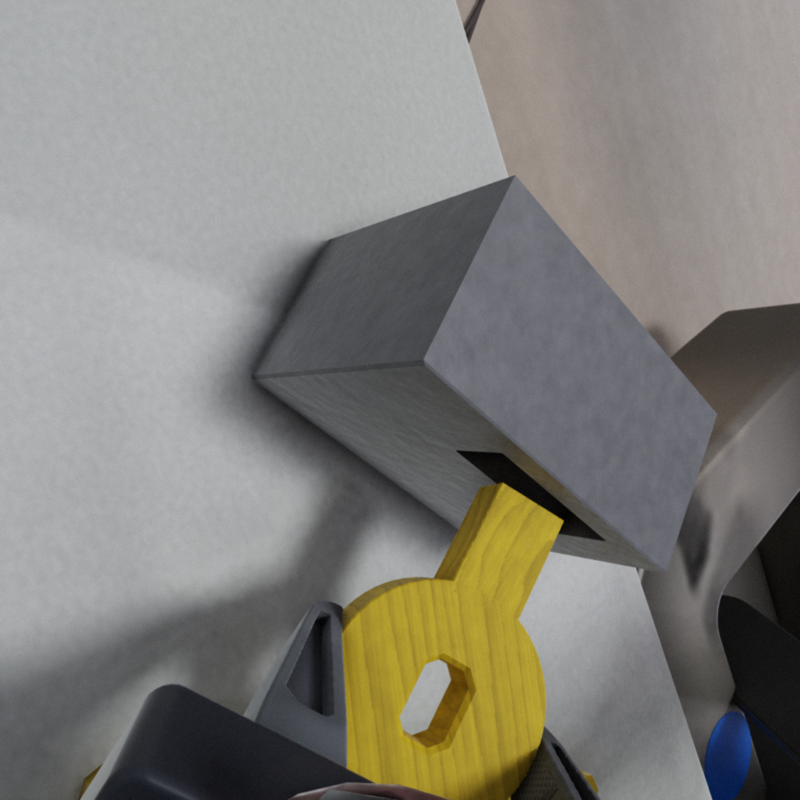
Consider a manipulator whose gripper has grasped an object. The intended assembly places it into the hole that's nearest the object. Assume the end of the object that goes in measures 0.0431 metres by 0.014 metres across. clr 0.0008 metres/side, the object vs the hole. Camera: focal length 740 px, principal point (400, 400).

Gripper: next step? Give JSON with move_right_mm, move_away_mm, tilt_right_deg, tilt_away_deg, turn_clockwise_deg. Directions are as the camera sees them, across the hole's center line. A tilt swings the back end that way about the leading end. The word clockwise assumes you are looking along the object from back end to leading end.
{"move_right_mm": 2.2, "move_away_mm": 3.2, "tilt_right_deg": 4, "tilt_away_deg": -2, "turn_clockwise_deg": 24}
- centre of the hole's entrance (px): (533, 497)
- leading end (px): (521, 503)
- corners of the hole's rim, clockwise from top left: (455, 450), (502, 453), (606, 541), (558, 533)
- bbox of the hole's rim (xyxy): [455, 450, 606, 541]
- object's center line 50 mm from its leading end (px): (426, 697)
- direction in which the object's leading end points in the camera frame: [0.47, -0.83, 0.30]
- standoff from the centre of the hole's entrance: 3.6 mm
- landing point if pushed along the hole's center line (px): (526, 490)
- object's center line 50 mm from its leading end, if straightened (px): (438, 704)
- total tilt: 4 degrees
